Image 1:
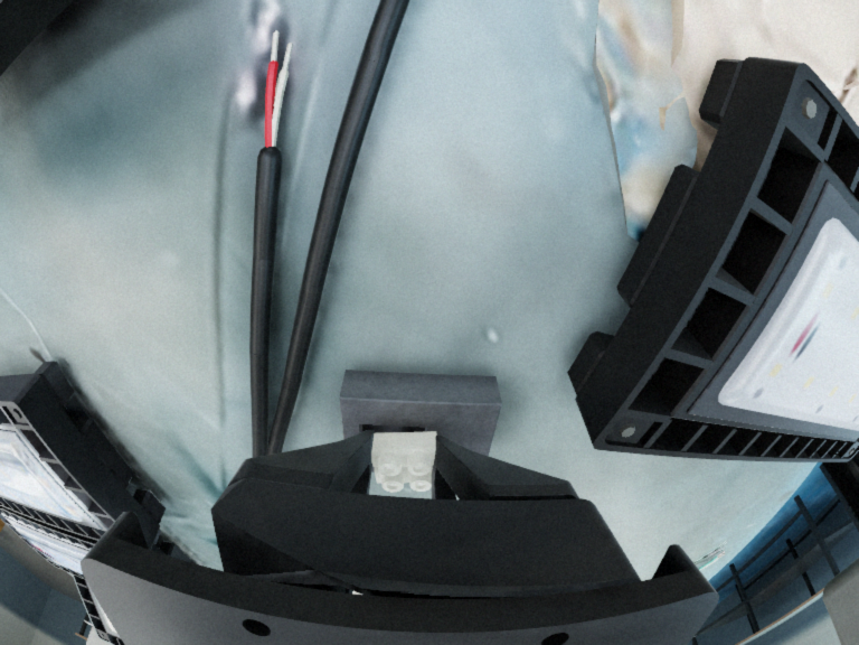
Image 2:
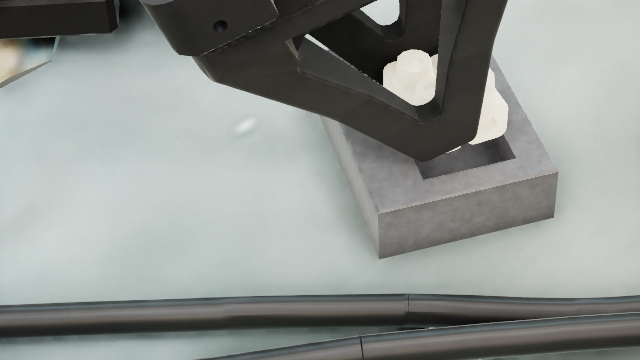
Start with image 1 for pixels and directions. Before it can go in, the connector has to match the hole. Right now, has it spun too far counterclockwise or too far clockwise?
counterclockwise

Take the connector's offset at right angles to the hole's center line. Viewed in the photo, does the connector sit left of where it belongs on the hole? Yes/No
No

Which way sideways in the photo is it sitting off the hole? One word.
right
